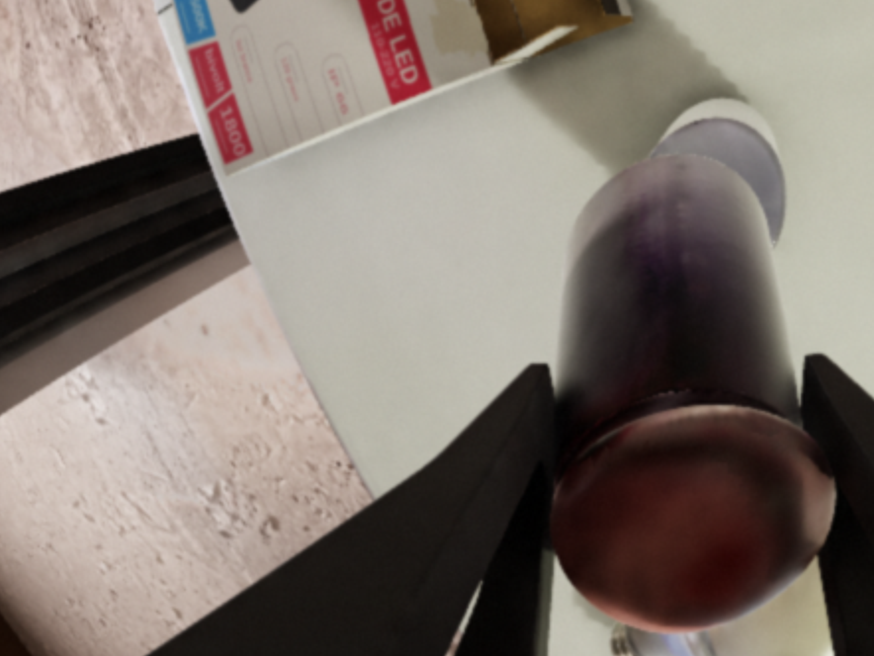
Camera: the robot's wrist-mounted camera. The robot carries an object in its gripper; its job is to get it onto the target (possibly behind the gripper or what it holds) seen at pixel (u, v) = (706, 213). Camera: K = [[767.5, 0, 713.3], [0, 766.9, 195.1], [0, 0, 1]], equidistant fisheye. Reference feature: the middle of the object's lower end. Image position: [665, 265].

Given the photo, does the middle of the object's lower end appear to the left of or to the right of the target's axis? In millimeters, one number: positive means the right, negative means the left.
-6
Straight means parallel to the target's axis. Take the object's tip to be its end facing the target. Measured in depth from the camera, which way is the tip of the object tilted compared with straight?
Toward the camera
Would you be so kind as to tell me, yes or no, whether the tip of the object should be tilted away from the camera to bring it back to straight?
Yes
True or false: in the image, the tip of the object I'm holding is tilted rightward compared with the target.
False
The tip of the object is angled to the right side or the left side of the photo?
It is angled to the left side.
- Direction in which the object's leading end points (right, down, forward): [-0.08, -0.47, 0.88]
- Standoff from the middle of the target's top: 43 mm
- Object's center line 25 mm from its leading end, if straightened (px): [649, 313]
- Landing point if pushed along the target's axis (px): [682, 211]
